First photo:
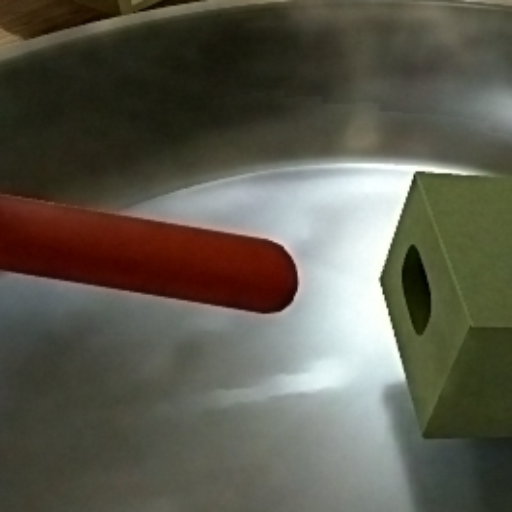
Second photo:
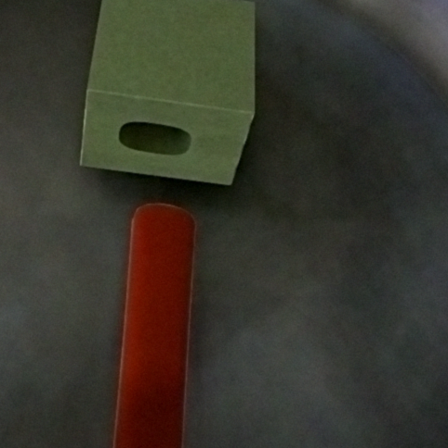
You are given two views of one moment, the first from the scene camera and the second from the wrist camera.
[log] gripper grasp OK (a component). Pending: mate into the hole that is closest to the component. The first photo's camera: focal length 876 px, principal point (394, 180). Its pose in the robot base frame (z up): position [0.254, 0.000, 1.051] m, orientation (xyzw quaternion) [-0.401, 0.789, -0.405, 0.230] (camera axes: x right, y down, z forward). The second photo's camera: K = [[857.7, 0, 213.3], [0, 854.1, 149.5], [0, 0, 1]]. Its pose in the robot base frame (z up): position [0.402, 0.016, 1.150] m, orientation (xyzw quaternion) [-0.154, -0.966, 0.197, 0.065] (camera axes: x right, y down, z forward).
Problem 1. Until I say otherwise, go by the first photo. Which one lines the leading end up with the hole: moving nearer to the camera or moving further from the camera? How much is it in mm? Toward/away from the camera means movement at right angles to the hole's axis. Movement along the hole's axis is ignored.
6.8 mm further
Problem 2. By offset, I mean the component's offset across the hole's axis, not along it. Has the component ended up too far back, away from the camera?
No
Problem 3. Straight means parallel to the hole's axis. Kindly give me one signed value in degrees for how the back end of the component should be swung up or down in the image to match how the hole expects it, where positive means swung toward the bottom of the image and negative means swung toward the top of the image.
+7°
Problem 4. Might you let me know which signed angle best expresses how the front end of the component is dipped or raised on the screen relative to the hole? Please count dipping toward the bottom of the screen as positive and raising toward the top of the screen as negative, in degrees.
+7°
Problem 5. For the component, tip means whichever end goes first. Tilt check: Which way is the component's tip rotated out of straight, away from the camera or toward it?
The tip is rotated 7° away from the camera.
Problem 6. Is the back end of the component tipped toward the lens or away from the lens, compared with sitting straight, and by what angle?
Toward the lens, 7°
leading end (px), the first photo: (294, 280)
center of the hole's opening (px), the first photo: (415, 289)
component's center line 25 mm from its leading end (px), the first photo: (169, 259)
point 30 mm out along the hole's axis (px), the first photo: (278, 285)
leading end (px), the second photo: (165, 209)
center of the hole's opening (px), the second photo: (155, 138)
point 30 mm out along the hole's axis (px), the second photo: (146, 224)
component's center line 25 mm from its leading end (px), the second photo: (159, 282)
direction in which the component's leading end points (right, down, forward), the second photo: [0.01, -0.66, 0.76]
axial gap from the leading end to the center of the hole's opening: 28.3 mm
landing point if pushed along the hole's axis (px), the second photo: (171, 128)
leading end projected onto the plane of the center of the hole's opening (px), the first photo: (427, 284)
